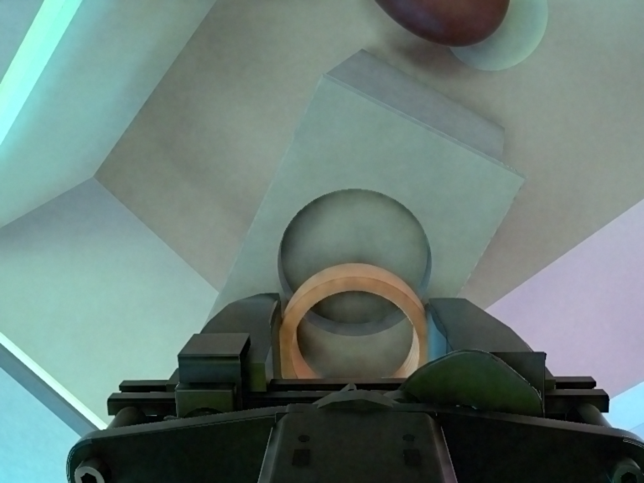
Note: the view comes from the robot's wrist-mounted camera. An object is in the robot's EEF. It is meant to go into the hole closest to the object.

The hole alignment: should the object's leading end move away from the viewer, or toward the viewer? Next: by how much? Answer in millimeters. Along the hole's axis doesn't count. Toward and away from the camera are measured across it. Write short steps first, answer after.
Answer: Leading end at (354, 333), hole at (354, 264)
Gap along the axis ≈ 1.6 mm
Pushed straight in, it lands at (354, 330)
Its miss has a component of 66.0 px away from the viewer
Scale that way ≈ 3.43 px/mm
Offset = 66.0 / 3.43 = 19.2 mm
Answer: Toward, 19.2 mm
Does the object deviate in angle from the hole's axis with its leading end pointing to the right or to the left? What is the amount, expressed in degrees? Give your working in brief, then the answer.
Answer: Leading end at (354, 333)
10 mm back along its center line: (354, 345)
If it were straight, that would be at (355, 348)
The difference has a component of 0.1 px to the left
At about 3.84 px/mm, that's 0.1 / 3.84 = 0.0 mm
Its back end leans asin(0.0 / 10) = 0° that way
Answer: 0°
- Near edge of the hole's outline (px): (350, 188)
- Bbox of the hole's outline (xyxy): [277, 188, 431, 336]
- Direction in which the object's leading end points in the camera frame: [0.04, -0.19, 0.98]
